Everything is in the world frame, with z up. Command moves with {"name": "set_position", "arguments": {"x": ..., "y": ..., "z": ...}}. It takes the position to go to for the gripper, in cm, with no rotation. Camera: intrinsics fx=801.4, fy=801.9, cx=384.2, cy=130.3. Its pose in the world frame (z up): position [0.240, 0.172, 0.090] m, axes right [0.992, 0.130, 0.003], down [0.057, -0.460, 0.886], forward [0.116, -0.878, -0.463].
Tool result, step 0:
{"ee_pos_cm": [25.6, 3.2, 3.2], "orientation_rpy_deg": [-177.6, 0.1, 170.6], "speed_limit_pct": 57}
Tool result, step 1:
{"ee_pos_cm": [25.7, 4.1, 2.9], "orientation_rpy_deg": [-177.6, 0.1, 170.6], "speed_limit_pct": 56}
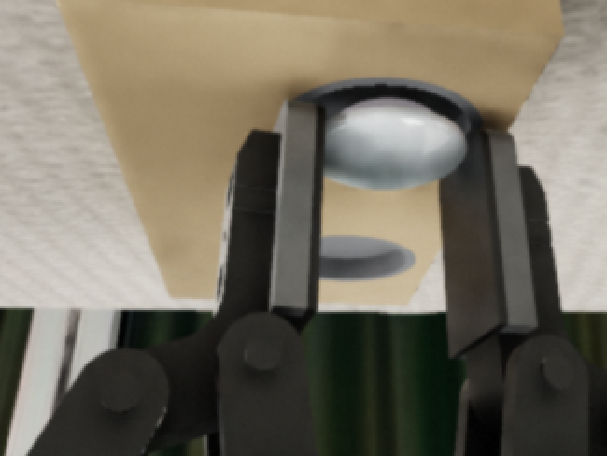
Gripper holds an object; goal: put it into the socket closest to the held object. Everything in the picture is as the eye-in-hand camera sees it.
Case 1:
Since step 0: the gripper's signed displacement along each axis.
[0.1, 0.9, -0.3]
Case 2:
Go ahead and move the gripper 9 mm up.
{"name": "set_position", "arguments": {"x": 25.7, "y": 4.1, "z": 3.8}}
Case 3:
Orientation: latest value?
[-177.6, 0.1, 170.6]
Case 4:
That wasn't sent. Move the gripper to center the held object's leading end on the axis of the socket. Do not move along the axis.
{"name": "set_position", "arguments": {"x": 25.6, "y": 3.8, "z": 2.9}}
